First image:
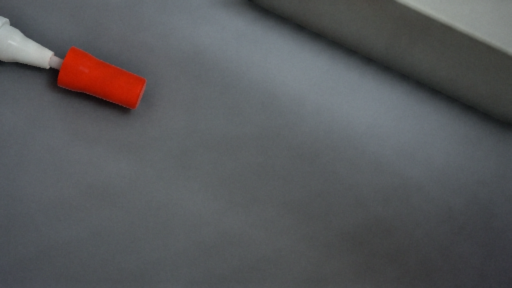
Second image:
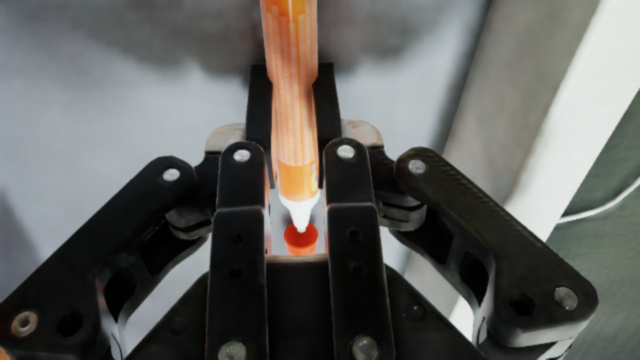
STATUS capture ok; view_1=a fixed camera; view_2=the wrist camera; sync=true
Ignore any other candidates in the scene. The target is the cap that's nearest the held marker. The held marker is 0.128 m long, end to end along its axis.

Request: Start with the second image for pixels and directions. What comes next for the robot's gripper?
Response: It's lined up and straight, so push it straight in.

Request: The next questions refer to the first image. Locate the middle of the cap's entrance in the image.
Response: [65, 66]

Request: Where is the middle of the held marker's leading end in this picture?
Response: [64, 66]

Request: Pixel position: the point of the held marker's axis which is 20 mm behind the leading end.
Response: [9, 44]

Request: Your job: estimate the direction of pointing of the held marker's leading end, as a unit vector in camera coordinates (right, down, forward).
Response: [0.93, 0.36, 0.06]

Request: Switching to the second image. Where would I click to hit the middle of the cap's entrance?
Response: [300, 234]

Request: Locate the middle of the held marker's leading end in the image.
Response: [301, 230]

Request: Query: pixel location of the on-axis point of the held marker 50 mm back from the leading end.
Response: [296, 146]

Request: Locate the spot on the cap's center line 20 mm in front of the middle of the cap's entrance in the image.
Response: [298, 204]

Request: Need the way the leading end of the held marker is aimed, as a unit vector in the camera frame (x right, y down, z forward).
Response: [0.01, 0.66, 0.75]

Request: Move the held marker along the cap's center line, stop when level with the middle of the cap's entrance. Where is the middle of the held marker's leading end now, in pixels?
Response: [301, 231]

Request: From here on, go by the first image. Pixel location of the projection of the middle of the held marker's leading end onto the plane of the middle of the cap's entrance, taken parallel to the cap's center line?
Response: [66, 66]

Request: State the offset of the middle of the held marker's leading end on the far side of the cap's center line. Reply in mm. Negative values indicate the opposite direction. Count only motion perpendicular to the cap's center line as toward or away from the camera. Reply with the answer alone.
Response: 1.9

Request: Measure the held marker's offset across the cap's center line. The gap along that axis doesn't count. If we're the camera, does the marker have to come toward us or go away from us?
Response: toward us
